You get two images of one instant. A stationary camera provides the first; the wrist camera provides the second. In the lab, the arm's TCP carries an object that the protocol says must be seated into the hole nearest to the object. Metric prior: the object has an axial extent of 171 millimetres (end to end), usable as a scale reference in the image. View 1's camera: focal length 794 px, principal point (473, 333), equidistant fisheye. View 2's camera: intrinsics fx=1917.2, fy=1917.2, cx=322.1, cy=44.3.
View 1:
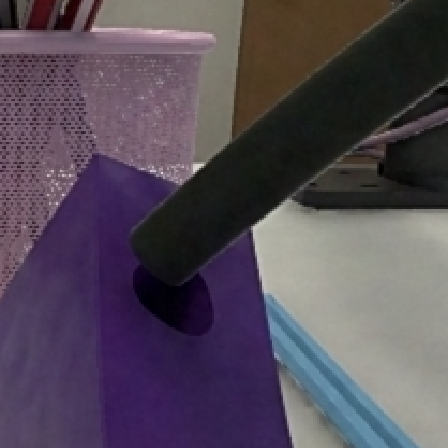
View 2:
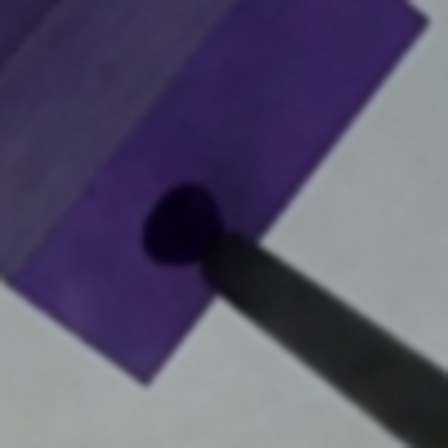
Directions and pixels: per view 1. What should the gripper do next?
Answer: Swing the object's rear end 7° to the left and 5° nearer to the camera, pivoting on its leading end. Shift the object 4 mm to the right and 3 mm further from the camera. Then slide it straight in.
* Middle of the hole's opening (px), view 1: (176, 293)
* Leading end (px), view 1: (159, 252)
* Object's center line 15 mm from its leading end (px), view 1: (268, 161)
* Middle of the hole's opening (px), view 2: (183, 227)
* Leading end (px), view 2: (230, 263)
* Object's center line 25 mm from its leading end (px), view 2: (310, 322)
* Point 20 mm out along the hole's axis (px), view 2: (259, 284)
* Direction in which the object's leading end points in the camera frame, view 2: [-0.36, -0.12, 0.93]
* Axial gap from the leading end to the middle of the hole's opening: 5 mm
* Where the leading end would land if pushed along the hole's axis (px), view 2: (213, 250)
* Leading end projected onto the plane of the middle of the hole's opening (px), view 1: (135, 281)
